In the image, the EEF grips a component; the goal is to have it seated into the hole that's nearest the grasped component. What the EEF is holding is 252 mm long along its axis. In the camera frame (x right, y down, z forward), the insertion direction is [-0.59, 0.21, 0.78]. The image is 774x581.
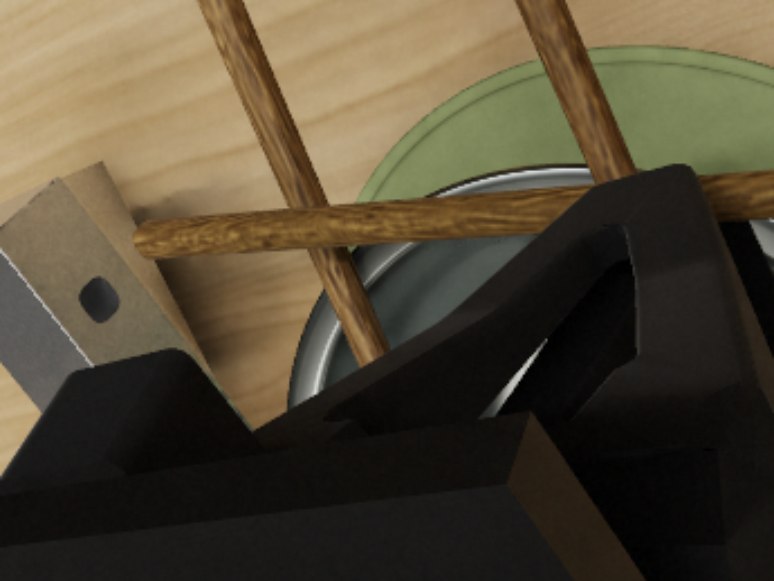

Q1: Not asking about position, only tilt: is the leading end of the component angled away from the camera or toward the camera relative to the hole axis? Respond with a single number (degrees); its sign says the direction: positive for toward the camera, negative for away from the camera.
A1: -4
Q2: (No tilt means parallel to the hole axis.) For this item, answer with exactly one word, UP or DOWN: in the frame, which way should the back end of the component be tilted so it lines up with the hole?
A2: UP
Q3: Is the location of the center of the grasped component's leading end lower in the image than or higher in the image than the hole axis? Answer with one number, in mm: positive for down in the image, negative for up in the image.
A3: -9
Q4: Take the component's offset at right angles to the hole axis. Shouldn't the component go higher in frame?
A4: No
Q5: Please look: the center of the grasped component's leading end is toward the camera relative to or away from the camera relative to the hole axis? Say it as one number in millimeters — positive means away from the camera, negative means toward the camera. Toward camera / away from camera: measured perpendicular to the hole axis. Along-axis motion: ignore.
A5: -1
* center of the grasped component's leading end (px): (147,239)
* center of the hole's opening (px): (99,299)
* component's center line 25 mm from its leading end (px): (217,234)
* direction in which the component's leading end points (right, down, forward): [-0.59, 0.05, 0.81]
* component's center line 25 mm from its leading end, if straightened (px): (217,213)
